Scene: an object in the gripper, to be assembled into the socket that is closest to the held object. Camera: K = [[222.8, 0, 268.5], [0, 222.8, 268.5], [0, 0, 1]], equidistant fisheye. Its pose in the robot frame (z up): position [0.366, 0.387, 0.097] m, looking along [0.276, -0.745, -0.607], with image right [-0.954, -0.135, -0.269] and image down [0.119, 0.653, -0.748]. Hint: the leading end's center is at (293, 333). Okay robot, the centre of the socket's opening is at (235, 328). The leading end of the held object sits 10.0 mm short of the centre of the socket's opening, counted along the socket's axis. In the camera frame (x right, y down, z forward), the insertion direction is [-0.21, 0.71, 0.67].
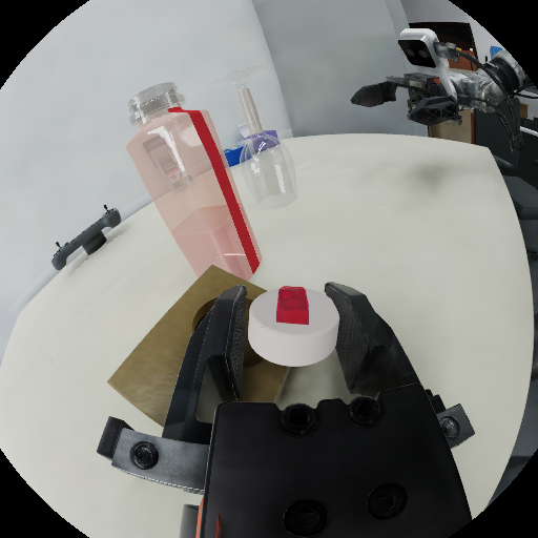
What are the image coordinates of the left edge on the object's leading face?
(250, 327)
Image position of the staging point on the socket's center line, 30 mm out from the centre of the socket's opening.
(242, 288)
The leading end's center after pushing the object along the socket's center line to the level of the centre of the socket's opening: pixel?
(286, 344)
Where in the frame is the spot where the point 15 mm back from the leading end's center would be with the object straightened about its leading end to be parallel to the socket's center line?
(304, 315)
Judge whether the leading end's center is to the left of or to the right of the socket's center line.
right
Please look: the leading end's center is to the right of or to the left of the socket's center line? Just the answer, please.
right
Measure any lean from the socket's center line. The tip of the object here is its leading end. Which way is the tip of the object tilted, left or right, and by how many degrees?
Right, 16.8 degrees
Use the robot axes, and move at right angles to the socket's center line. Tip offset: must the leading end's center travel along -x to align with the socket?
no
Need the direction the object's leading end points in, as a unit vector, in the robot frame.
[0.22, 0.31, -0.92]
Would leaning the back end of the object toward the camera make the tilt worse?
No
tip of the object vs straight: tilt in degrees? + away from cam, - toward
-16.1°
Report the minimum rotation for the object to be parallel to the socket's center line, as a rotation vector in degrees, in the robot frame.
[-16, -14, -9]
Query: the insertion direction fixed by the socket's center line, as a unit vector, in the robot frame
[0.47, 0.00, -0.88]
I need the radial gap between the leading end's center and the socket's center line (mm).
26 mm
